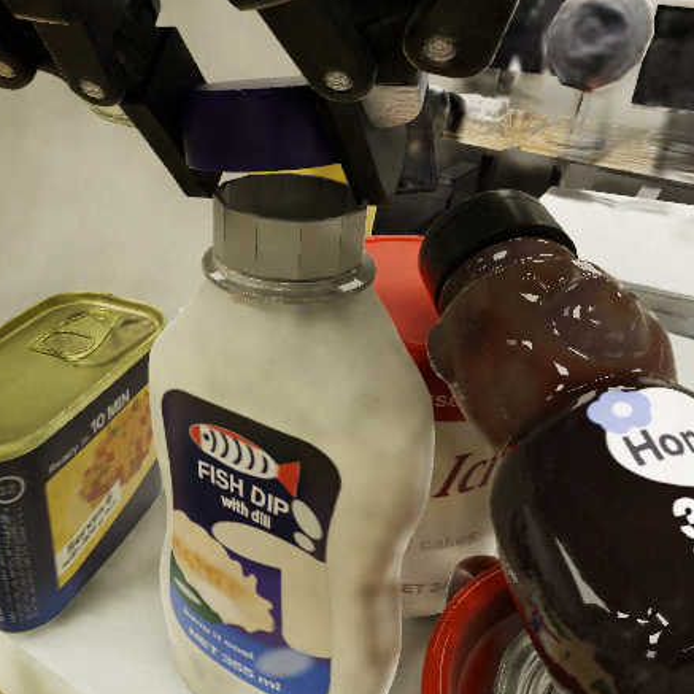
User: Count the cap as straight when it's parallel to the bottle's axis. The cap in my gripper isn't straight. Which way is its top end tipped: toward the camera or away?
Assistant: Away from the camera.
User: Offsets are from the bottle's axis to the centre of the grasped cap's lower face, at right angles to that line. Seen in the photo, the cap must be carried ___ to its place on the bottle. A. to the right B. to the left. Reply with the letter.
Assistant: A
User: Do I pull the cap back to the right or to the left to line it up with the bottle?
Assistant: right
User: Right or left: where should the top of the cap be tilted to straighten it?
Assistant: right
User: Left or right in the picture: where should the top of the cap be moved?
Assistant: Right
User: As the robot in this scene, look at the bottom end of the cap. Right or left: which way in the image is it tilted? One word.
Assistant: right
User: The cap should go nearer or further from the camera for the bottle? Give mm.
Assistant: Nearer, 7.3 mm.
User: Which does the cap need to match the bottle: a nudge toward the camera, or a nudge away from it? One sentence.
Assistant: It needs a nudge toward the camera.
